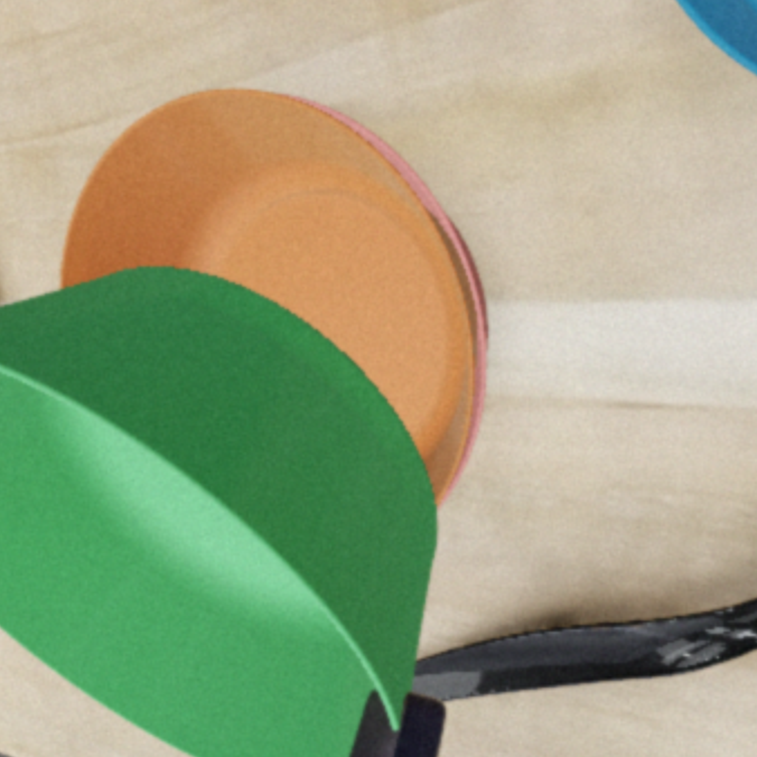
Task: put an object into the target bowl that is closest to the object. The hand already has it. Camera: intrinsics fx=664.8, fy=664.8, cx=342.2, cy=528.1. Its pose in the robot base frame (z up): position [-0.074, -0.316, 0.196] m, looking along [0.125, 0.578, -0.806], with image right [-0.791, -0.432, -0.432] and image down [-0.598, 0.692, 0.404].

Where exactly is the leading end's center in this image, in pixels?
(245, 465)

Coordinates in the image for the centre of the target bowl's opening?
(241, 371)

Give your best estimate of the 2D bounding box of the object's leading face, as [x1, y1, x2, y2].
[73, 264, 439, 604]

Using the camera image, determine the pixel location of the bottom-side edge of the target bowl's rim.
(341, 573)

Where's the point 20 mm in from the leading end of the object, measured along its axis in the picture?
(195, 524)

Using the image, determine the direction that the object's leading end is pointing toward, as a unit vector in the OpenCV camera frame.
[0.45, -0.68, 0.58]

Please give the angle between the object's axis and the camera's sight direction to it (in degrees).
56

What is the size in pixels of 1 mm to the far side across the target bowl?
3.2

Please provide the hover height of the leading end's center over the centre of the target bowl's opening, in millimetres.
19.8

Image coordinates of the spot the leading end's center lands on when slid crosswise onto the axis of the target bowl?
(193, 389)

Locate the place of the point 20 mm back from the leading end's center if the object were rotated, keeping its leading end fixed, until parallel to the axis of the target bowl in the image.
(192, 497)

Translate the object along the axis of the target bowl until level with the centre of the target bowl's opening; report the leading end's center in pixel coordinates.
(287, 440)

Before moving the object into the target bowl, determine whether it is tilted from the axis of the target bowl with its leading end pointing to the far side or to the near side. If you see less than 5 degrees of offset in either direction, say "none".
near side

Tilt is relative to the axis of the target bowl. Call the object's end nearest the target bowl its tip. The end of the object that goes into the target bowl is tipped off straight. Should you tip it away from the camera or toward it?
away

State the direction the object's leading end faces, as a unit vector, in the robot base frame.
[0.12, -0.33, -0.94]

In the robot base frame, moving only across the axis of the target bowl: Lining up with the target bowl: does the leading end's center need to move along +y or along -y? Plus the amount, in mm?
8.3 mm -y

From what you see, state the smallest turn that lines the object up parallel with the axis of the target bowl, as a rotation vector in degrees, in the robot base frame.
[19, 7, 0]

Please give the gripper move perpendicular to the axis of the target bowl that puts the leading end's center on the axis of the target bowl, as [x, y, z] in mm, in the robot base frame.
[19.0, -8.3, 0.0]

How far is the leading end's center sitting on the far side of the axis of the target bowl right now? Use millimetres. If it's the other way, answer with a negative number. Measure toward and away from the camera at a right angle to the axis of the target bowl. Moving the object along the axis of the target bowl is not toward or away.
-3.5

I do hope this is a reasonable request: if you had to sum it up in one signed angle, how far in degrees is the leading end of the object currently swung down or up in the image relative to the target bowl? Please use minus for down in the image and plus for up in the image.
+16°

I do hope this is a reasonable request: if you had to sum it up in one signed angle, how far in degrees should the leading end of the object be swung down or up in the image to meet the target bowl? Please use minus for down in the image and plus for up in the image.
-16°
